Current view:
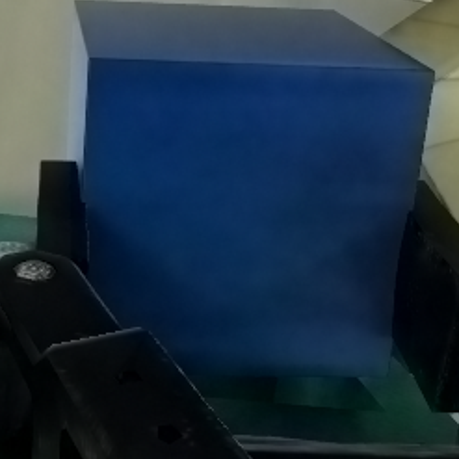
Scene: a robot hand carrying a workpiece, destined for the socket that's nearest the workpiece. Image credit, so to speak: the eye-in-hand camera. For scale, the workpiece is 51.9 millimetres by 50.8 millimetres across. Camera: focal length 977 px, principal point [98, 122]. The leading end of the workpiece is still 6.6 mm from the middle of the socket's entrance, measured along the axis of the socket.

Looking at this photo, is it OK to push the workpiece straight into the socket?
Not yet. Tilt the workpiece's back end 4° right and 8° away from the camera, pivoting on its leading end. Then slide it straight in.
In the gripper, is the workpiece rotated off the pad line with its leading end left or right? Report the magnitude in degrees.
0°
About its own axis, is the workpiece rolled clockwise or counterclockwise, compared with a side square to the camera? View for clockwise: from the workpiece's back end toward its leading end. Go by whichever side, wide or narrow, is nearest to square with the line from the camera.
counterclockwise
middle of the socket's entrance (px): [197, 335]
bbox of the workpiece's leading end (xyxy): [62, 245, 388, 378]
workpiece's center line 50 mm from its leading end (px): [230, 41]
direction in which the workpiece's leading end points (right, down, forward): [-0.05, 0.96, 0.29]
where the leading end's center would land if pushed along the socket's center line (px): [200, 336]
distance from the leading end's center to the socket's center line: 0.001 m
